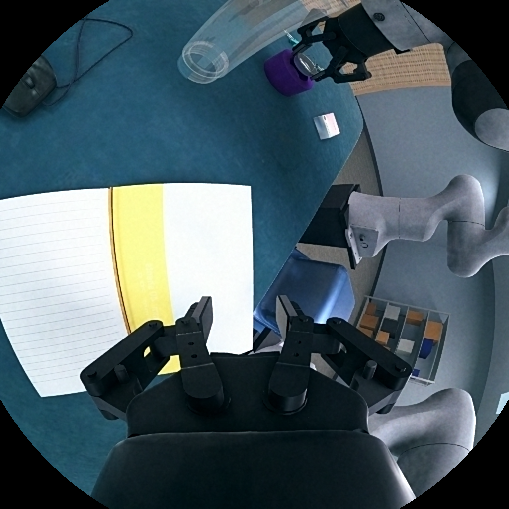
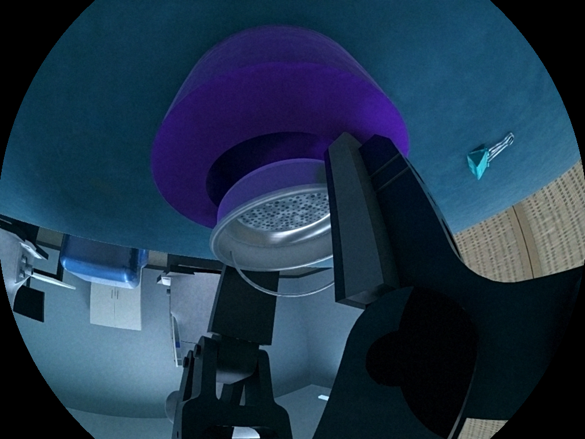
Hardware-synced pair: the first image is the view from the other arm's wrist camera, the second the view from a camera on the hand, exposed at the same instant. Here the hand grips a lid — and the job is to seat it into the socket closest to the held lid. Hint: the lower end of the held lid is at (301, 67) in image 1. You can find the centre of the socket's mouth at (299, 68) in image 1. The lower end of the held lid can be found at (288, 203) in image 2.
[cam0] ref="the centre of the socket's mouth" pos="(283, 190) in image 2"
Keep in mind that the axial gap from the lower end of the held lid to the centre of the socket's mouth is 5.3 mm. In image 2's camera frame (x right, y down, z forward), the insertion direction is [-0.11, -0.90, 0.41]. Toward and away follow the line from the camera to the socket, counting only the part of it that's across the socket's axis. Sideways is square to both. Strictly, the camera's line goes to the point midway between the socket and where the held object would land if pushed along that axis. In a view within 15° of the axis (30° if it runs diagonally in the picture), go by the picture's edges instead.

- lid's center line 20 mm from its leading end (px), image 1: (310, 62)
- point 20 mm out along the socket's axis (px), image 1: (308, 64)
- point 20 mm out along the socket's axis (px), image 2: (290, 245)
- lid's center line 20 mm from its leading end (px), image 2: (301, 258)
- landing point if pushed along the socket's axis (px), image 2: (287, 189)
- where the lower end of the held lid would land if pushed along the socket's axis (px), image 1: (299, 68)

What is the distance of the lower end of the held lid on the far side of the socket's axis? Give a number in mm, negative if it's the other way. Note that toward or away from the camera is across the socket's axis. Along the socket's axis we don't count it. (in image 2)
-0.3

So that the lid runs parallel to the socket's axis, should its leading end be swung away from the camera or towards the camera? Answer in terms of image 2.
towards

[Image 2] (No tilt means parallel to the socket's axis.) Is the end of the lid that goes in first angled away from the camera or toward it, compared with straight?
away

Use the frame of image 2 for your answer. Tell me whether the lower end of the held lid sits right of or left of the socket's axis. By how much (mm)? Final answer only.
1.3 mm right

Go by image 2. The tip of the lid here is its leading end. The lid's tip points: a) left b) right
a

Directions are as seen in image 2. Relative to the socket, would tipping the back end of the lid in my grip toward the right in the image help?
No
